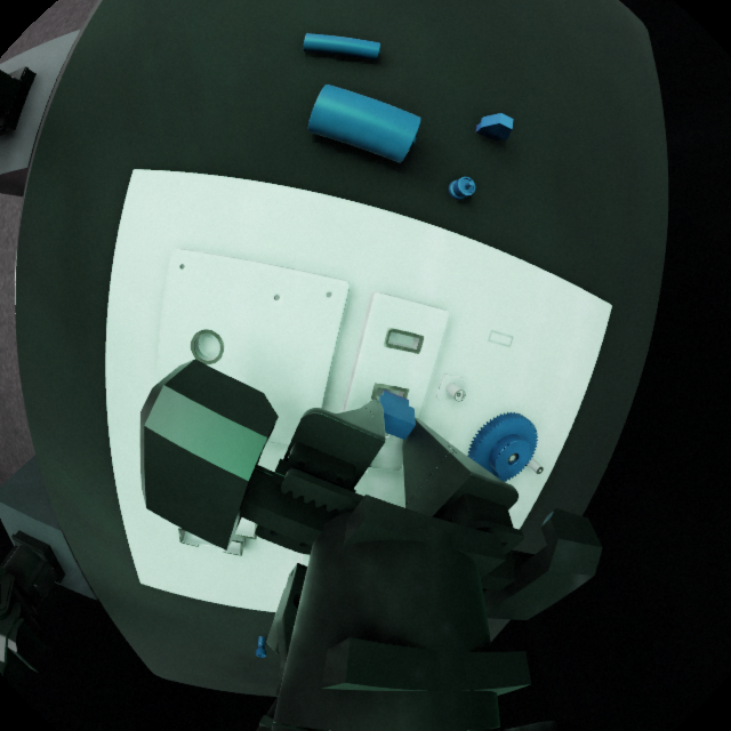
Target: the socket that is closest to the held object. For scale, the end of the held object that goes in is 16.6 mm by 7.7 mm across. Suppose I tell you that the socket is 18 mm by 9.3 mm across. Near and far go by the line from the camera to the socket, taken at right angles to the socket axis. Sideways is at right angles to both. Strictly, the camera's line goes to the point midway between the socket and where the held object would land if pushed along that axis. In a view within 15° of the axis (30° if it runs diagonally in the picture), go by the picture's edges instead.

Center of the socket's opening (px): (389, 396)

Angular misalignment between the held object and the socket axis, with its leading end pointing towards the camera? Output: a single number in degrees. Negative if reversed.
+1

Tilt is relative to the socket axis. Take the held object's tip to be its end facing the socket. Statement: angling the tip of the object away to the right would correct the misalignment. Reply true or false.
false

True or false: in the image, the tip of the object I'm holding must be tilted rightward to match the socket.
False
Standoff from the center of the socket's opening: 12.1 mm
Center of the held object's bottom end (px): (393, 399)

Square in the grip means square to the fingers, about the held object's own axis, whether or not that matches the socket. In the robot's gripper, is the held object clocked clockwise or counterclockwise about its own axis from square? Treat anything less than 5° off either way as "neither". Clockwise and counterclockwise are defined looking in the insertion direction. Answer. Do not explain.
neither
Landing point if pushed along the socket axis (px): (389, 392)

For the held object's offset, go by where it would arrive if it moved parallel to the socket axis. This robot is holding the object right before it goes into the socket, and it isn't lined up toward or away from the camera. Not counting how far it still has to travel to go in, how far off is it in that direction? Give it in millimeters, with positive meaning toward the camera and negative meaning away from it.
+2.5 mm

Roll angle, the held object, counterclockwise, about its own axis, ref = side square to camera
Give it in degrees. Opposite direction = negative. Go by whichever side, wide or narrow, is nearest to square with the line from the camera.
-24

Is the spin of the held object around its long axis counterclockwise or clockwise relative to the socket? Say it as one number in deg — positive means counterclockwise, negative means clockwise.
-6

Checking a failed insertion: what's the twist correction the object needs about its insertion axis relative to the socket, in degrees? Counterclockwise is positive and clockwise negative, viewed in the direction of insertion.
6°
